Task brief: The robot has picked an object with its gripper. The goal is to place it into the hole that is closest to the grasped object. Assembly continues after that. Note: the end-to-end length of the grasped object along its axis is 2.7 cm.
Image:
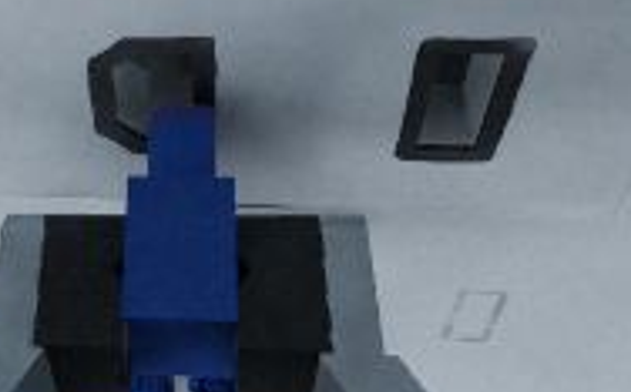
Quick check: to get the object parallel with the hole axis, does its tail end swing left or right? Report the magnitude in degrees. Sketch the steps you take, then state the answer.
Leading end at [183, 138]
20 mm back along its center line: [181, 291]
If it were straight, that would be at [178, 282]
The difference has a component of 4.2 px right
At about 8.78 px/mm, that's 4.2 / 8.78 = 0.5 mm
Its tail end leans asin(0.5 / 20) = 1° that way, so its leading end points left
Answer: 1° left
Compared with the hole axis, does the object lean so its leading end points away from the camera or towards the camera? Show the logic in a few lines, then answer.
If it were straight, the object would be seen about 55° from end-on
It's seen about 62° from end-on
Its tail end leans 62 - 55 = 7° away from the camera, so its leading end points towards the camera
Answer: towards
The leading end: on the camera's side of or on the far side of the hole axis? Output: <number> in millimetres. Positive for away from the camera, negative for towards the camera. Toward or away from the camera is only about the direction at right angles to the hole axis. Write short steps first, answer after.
Leading end at [183, 138], hole at [153, 99]
Gap along the axis ≈ 2.6 mm
Pushed straight in, it lands at [183, 121]
Its miss has a component of 20.4 px away from the camera
Scale that way ≈ 4.71 px/mm
Offset = 20.4 / 4.71 = 4.3 mm
Answer: 4.3
